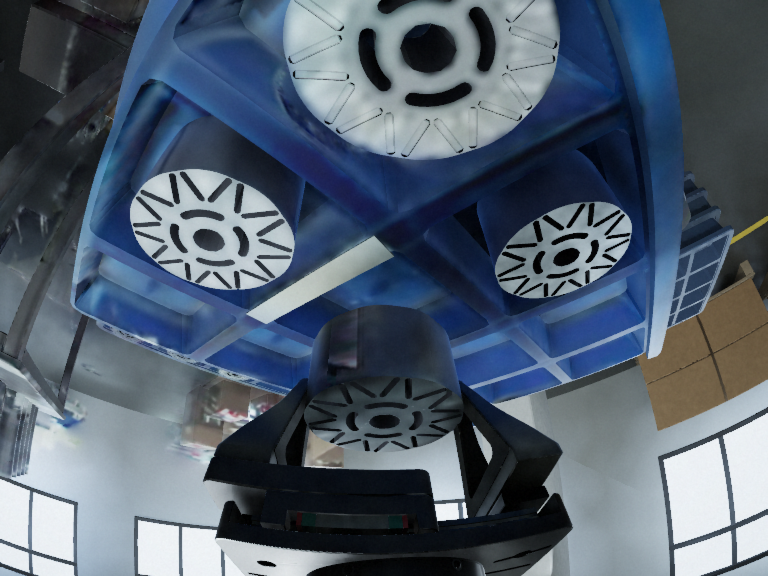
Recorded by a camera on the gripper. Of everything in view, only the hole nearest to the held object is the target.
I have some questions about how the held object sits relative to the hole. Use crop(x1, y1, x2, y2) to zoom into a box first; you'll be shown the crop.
crop(70, 80, 530, 540)
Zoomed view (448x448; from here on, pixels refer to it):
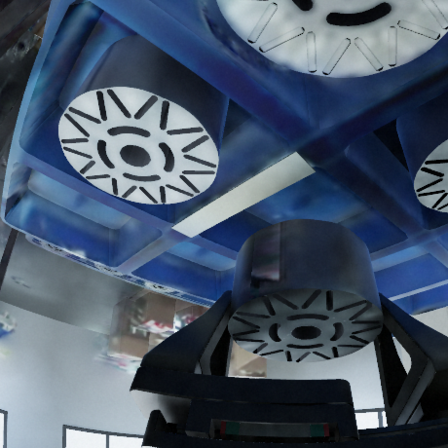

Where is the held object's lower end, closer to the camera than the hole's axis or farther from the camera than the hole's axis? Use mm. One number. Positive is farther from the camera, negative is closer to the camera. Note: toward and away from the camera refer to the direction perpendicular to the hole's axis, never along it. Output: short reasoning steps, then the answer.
Leading end at [303, 268], hole at [308, 237]
Gap along the axis ≈ 29.5 mm
Pushed straight in, it lands at [301, 222]
Its miss has a component of 15.1 px closer to the camera
Scale that way ≈ 0.77 px/mm
Offset = 15.1 / 0.77 = 19.6 mm
So: -19.6

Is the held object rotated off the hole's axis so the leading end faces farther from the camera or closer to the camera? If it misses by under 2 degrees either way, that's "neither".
Farther
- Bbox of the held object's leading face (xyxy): [236, 218, 369, 304]
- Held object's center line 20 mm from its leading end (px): [304, 298]
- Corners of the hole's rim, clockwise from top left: [195, 234], [319, 164], [411, 238], [302, 277]
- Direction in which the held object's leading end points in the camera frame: [-0.04, -0.63, 0.77]
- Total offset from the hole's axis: 20.0 mm
